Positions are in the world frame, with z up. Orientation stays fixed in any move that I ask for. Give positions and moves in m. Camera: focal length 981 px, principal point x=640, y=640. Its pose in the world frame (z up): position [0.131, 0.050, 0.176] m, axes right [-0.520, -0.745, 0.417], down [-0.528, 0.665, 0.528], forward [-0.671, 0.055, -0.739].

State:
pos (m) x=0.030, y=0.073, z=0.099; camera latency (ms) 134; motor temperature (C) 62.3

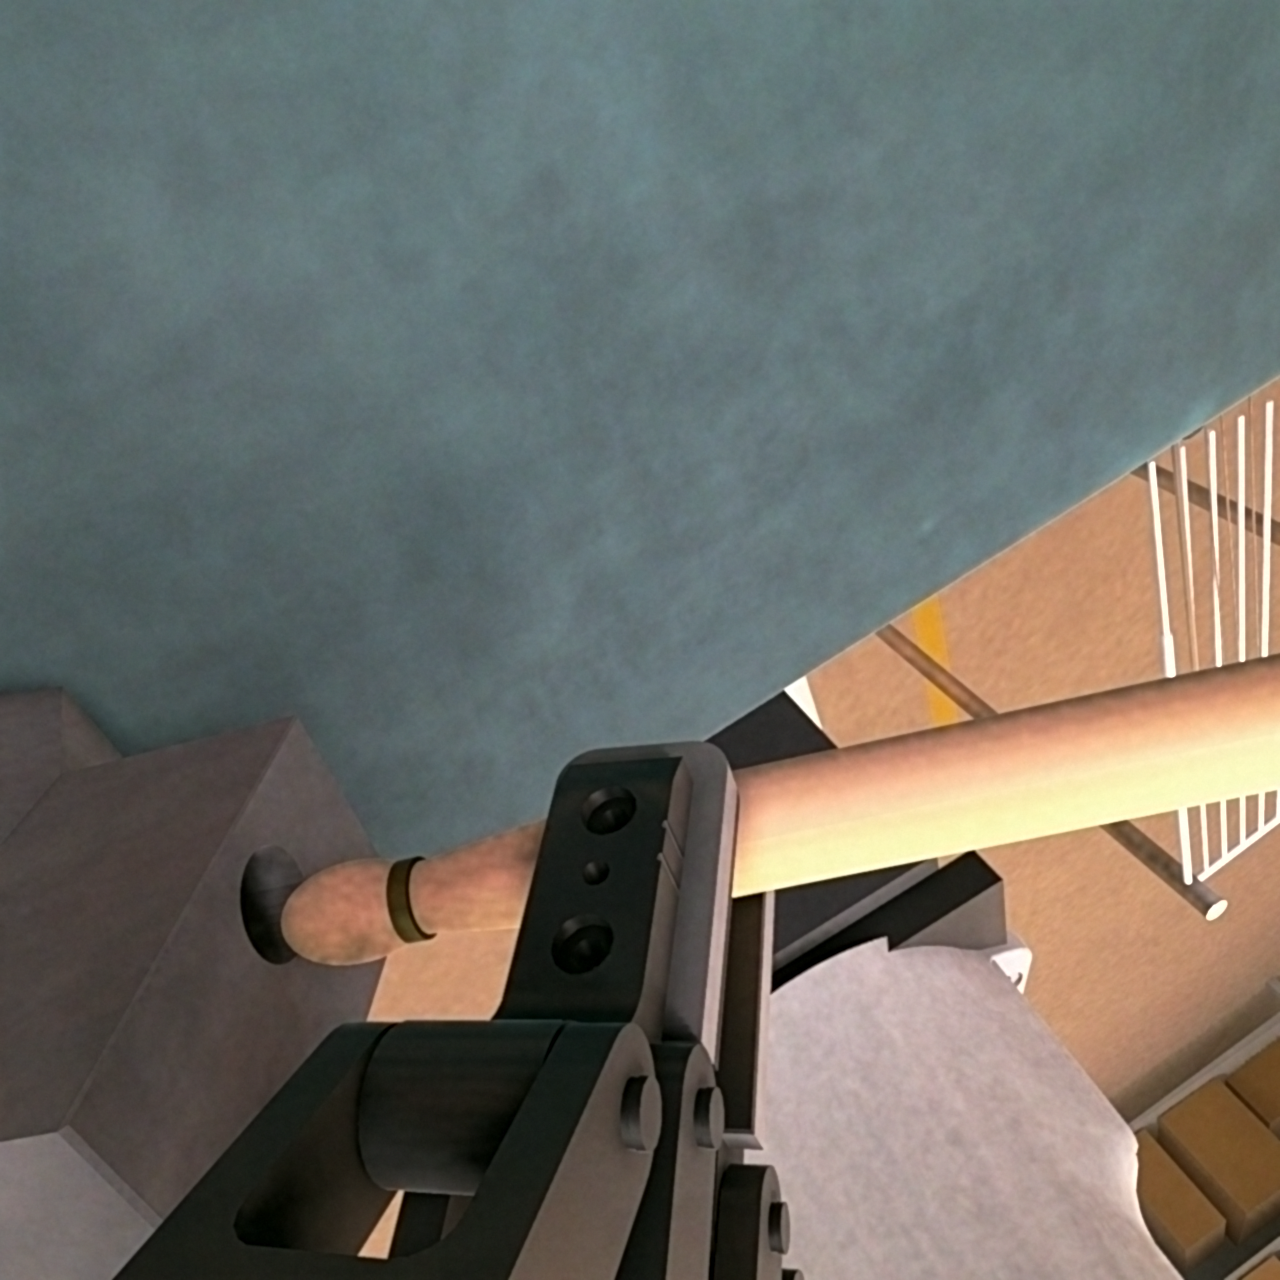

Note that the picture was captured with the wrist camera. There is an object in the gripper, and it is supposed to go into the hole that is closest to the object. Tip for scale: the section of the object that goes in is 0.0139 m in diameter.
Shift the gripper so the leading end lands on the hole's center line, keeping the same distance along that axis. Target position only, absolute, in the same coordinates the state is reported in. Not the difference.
x=0.031, y=0.071, z=0.096
